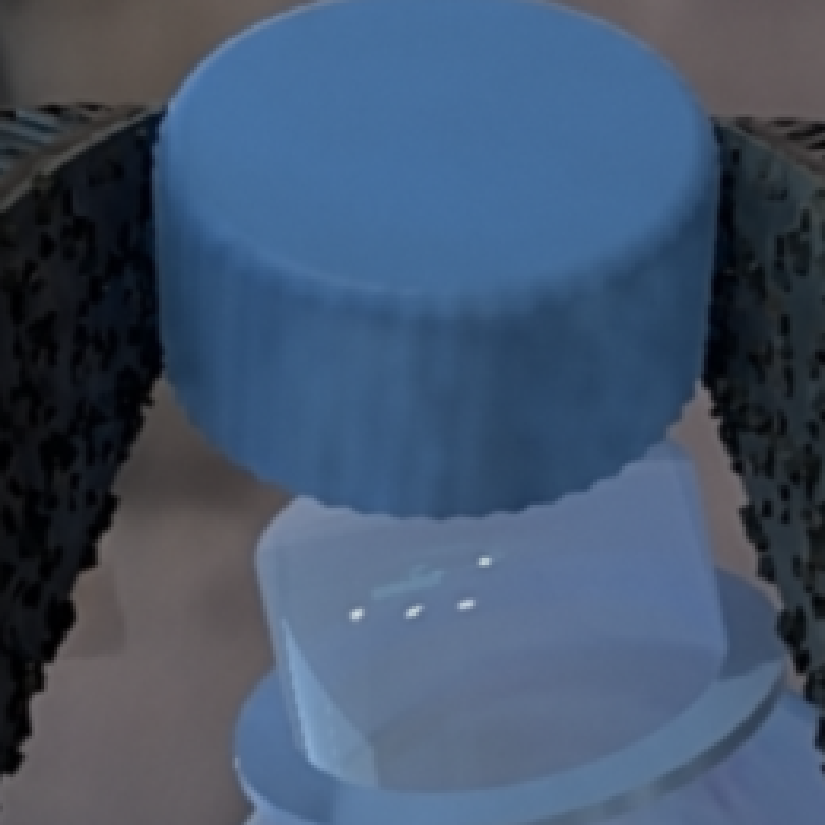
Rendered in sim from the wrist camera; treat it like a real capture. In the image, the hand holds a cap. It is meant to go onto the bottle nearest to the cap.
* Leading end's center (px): [434, 331]
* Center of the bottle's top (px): [475, 509]
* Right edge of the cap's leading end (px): [699, 310]
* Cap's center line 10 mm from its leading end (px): [437, 184]
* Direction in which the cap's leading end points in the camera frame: [-0.04, 0.87, 0.48]
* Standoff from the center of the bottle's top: 10.6 mm
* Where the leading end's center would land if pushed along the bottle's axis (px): [470, 506]

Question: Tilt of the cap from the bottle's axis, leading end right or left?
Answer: Left

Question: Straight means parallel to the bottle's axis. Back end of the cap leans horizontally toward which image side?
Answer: Right

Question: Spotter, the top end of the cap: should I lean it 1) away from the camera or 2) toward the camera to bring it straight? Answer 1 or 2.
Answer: 1

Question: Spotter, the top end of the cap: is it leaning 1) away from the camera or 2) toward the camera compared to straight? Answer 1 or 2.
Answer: 2

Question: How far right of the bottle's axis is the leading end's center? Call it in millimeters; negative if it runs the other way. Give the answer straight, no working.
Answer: -0.2

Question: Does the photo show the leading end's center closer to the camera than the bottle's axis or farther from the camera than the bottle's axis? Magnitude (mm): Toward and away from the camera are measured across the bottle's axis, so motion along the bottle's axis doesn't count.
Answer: Farther, 0.5 mm
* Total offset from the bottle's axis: 0.6 mm
